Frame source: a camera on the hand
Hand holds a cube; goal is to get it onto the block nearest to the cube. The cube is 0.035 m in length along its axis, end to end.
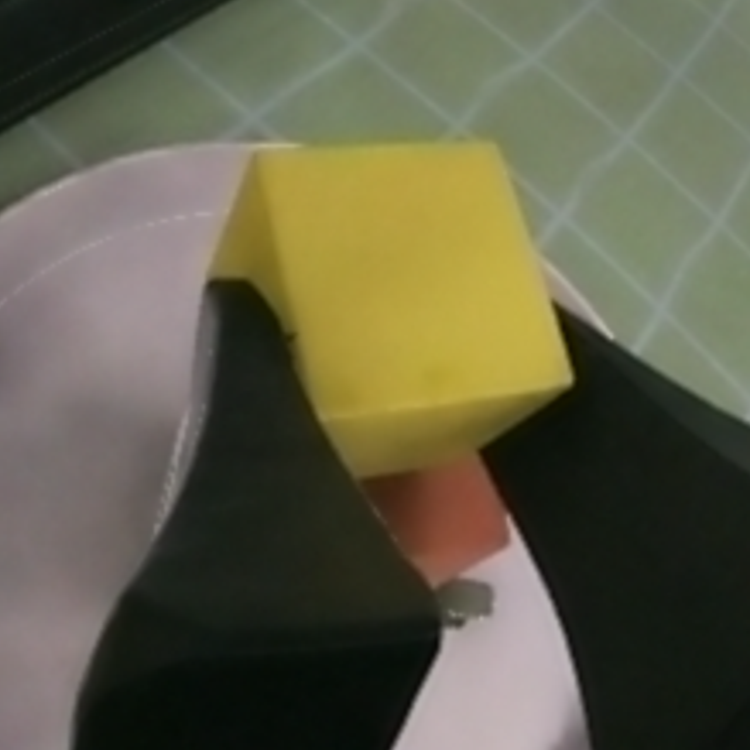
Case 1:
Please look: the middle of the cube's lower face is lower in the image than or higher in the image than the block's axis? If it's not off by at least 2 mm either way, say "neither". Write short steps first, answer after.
Bottom at (333, 368), block at (393, 443)
Gap along the axis ≈ 4.6 mm
Pushed straight on, it lands at (324, 380)
Its miss has a component of 64.6 px up in the image
Scale that way ≈ 6.2 px/mm
Offset = 64.6 / 6.2 = 10.4 mm
Answer: higher
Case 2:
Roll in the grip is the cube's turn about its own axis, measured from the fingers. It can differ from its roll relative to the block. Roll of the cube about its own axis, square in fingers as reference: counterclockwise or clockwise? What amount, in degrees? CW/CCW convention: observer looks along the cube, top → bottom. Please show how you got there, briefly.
Across its bottom, its midline runs from (309, 265) to (356, 479)
Square in the fingers, that would run from (320, 265) to (345, 480)
So it's rolled about 6° counterclockwise
Answer: counterclockwise, 6 degrees
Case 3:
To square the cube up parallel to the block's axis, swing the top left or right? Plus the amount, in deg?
left, 1 degree
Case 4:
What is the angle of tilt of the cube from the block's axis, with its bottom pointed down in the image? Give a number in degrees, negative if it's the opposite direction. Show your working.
Bottom at (333, 368)
30 mm back along its center line: (405, 279)
If it were straight, that would be at (400, 267)
The difference has a component of 12.7 px down in the image
At about 7.37 px/mm, that's 12.7 / 7.37 = 1.7 mm
Its top leans asin(1.7 / 30) = 3° that way, so its bottom points up in the image
Answer: -3
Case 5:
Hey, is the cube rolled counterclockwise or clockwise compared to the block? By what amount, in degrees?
counterclockwise, 5 degrees
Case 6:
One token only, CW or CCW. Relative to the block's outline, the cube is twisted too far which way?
CCW
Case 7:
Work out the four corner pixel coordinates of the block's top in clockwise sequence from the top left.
(268, 340), (475, 336), (515, 545), (293, 565)
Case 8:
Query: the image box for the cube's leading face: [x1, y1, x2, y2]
[203, 257, 460, 495]
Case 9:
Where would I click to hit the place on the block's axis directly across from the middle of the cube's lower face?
(404, 433)
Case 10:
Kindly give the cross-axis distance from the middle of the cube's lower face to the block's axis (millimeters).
14.3 mm
